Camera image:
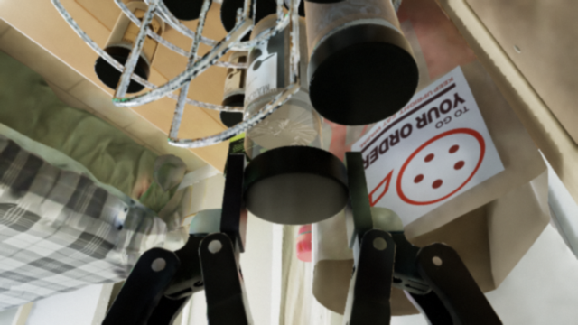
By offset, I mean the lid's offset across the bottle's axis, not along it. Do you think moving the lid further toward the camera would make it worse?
Yes
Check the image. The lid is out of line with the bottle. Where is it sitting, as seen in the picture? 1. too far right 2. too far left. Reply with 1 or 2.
1
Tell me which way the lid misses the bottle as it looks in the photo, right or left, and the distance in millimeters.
Right, 5.3 millimeters
